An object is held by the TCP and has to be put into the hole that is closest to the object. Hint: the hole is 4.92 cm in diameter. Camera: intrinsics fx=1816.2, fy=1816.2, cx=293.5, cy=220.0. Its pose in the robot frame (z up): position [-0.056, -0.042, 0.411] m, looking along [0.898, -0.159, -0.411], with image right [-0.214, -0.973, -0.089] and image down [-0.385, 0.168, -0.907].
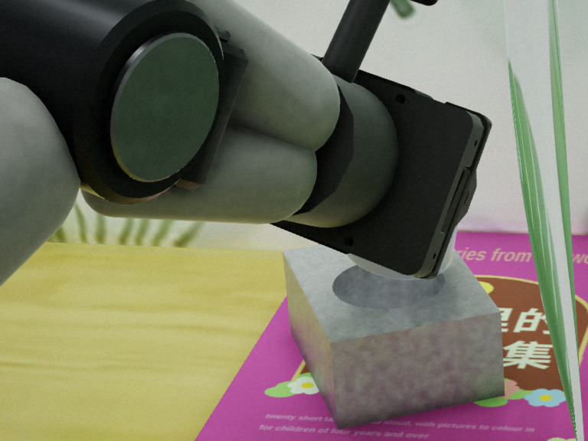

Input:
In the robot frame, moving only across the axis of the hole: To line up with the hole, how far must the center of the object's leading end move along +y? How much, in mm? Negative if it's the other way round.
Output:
5.7

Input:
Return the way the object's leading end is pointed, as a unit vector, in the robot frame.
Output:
[0.13, 0.19, -0.97]

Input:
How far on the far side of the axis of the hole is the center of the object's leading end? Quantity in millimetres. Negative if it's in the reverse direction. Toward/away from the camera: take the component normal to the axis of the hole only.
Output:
5.9

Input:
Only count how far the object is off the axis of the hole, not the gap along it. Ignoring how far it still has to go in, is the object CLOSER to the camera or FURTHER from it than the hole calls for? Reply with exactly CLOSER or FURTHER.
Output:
FURTHER

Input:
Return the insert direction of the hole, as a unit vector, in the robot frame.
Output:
[0.00, 0.00, -1.00]

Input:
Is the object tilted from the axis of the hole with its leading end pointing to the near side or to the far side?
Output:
Far side

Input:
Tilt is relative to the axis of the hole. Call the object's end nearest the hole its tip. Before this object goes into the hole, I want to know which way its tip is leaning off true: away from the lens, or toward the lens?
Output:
Away from the lens

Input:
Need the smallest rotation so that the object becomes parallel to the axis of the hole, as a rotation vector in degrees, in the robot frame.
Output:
[-11, 7, 0]

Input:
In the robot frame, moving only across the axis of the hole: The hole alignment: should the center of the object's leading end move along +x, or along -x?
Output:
-x

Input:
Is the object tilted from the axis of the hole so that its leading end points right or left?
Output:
Left

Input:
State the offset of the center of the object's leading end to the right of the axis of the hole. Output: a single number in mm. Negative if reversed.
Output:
4.5

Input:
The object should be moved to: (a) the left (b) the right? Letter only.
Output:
a
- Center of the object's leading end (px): [396, 252]
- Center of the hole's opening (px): [388, 283]
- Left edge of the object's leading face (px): [341, 246]
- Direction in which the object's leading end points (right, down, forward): [-0.12, 0.87, 0.49]
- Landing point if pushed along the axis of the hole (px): [398, 276]
